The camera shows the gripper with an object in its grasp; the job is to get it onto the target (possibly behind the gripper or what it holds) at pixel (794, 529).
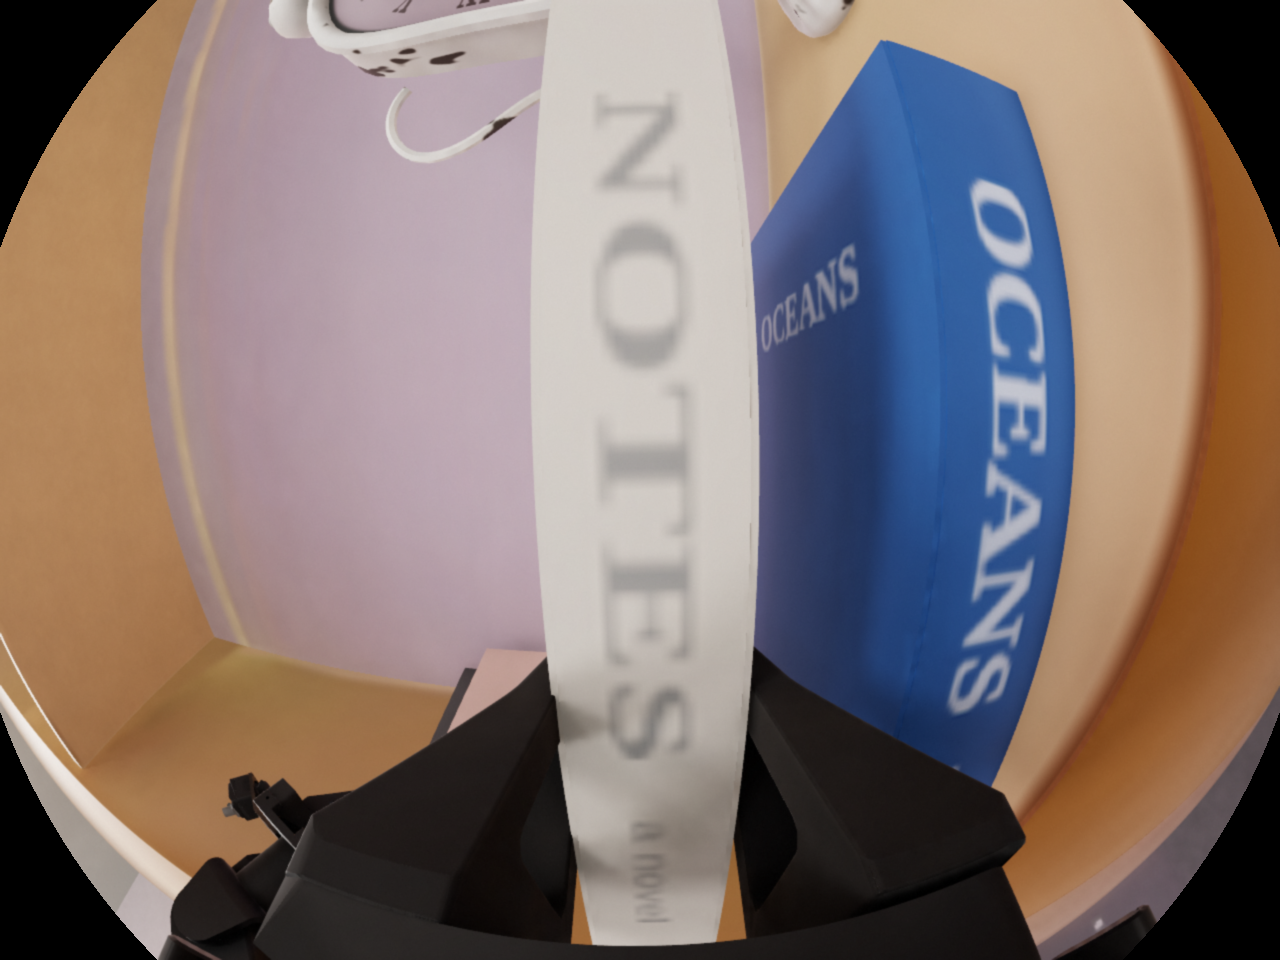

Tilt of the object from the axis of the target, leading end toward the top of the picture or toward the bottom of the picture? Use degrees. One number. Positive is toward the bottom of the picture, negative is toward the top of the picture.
-1

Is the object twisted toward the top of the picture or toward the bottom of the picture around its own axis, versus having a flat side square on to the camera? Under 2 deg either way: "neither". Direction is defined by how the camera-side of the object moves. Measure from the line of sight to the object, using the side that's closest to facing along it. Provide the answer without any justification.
down

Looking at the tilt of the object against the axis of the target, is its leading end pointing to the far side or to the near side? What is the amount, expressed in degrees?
1 deg to the near side

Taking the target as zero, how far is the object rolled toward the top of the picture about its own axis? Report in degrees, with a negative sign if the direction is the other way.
1

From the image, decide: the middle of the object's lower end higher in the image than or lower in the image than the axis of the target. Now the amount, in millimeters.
3.0 mm higher

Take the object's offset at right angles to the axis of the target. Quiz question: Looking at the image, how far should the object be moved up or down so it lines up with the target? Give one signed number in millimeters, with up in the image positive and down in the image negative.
-3.0 mm

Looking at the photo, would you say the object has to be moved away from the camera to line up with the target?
Yes

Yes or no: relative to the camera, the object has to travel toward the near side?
No
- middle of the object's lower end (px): [696, 521]
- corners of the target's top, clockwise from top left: [880, 37], [806, 948], [731, 703], [742, 255]
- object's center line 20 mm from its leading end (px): [633, 523]
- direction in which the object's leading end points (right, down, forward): [1.00, -0.02, -0.01]
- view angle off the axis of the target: 71 deg
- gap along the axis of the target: 35.0 mm
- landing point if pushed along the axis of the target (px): [801, 520]
